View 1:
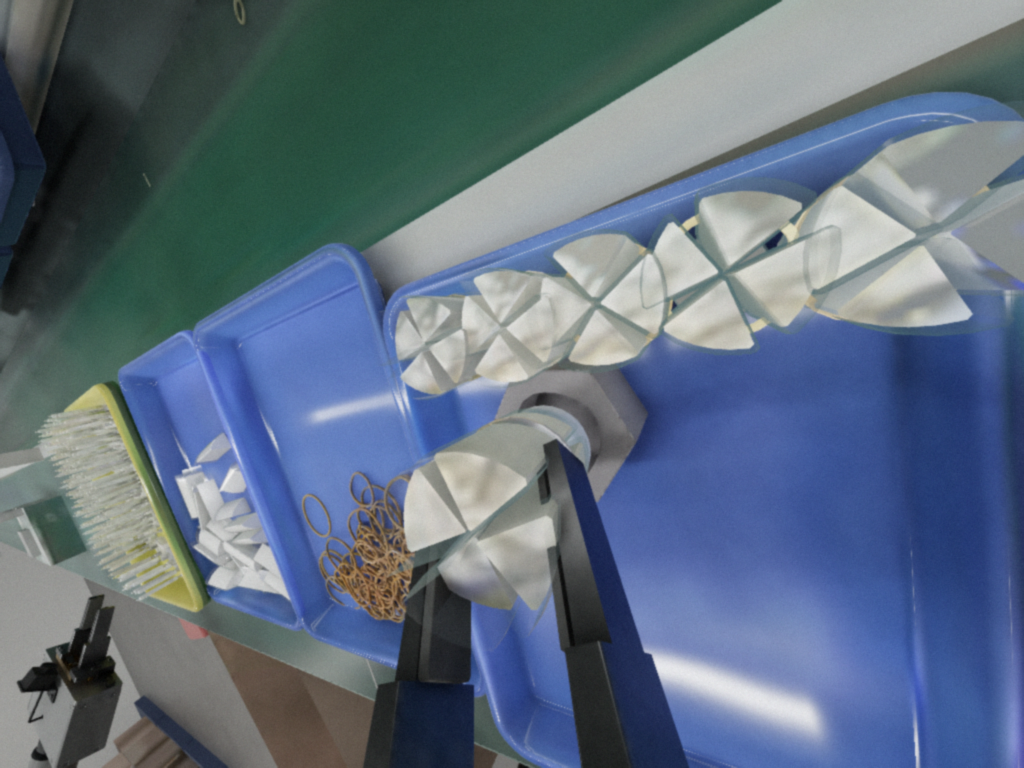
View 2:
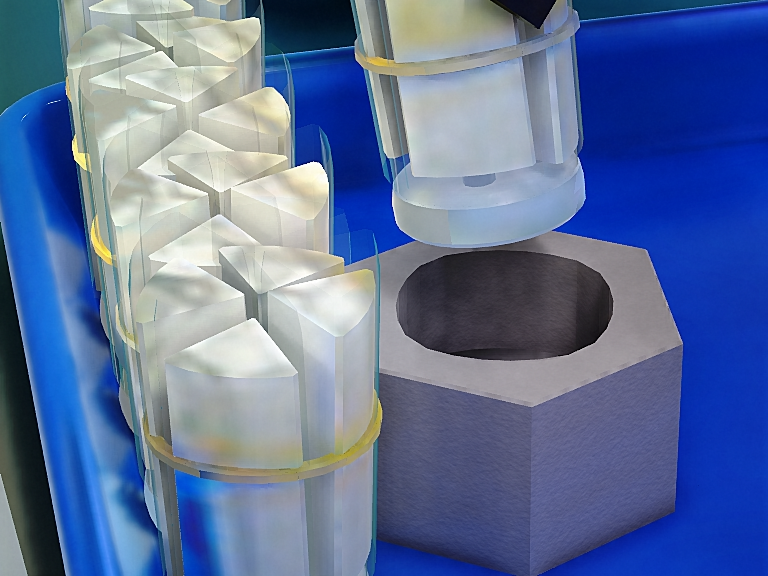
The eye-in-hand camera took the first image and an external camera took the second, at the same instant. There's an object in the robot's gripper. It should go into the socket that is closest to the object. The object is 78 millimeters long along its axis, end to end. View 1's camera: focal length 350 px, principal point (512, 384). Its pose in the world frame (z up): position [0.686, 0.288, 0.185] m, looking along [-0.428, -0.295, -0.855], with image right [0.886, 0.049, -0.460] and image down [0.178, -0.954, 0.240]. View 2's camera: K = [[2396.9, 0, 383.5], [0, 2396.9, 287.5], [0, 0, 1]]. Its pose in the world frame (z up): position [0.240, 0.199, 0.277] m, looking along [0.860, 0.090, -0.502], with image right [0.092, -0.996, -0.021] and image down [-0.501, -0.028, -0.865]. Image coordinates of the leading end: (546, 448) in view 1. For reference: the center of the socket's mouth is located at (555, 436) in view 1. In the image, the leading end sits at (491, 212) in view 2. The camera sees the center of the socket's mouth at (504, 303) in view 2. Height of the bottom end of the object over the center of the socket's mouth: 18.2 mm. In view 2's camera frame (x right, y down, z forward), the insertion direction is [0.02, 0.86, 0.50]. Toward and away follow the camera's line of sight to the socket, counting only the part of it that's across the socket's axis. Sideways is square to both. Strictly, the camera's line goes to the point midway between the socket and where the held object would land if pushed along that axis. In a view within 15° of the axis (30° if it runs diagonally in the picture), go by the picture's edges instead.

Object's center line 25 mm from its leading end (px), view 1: (528, 469)
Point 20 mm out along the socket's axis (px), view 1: (538, 453)
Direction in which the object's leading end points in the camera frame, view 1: [0.34, -0.13, 0.93]
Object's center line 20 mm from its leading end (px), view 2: (477, 114)
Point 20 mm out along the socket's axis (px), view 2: (505, 212)
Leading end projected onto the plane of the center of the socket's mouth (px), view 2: (491, 295)
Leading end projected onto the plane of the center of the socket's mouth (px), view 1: (561, 432)

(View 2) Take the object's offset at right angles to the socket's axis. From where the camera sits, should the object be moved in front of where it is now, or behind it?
in front

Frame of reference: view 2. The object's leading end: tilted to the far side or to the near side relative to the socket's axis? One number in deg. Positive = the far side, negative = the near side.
-7

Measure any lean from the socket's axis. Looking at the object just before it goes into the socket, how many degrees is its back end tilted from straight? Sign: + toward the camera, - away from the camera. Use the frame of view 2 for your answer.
-7°

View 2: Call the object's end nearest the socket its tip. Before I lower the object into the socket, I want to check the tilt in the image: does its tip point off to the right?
Yes

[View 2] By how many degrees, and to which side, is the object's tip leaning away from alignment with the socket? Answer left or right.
8 degrees, right

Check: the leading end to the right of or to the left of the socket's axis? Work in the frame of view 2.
Left

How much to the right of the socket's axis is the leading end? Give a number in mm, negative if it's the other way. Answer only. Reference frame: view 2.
-2.6
